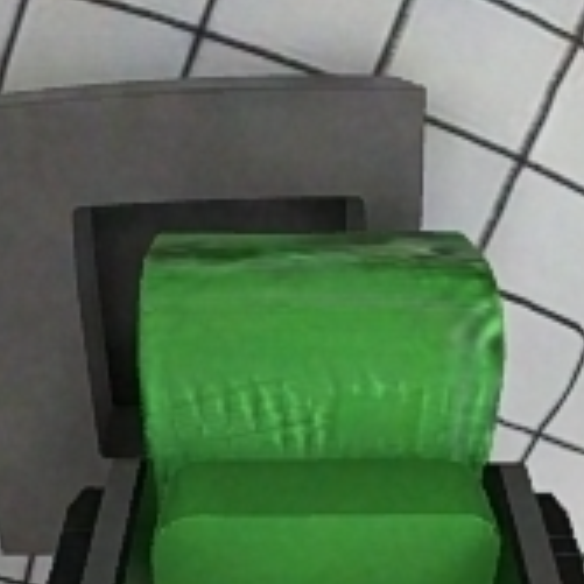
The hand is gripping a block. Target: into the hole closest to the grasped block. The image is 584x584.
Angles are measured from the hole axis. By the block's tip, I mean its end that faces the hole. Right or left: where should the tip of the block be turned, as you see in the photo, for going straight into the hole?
left
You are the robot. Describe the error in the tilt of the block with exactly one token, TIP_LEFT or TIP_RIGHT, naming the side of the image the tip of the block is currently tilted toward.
TIP_RIGHT
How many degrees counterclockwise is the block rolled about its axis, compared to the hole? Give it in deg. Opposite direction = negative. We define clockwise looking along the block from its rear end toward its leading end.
0
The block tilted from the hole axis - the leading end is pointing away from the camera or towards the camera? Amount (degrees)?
2° away
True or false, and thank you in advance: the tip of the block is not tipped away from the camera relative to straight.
False
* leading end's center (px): (310, 370)
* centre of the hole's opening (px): (222, 335)
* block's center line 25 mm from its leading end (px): (314, 423)
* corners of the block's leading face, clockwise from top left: (153, 232), (464, 230), (442, 493), (173, 494)
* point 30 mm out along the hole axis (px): (224, 389)
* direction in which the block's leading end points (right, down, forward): [0.08, -0.49, 0.87]
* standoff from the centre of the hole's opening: 23 mm
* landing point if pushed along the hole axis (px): (300, 330)
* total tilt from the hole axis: 4°
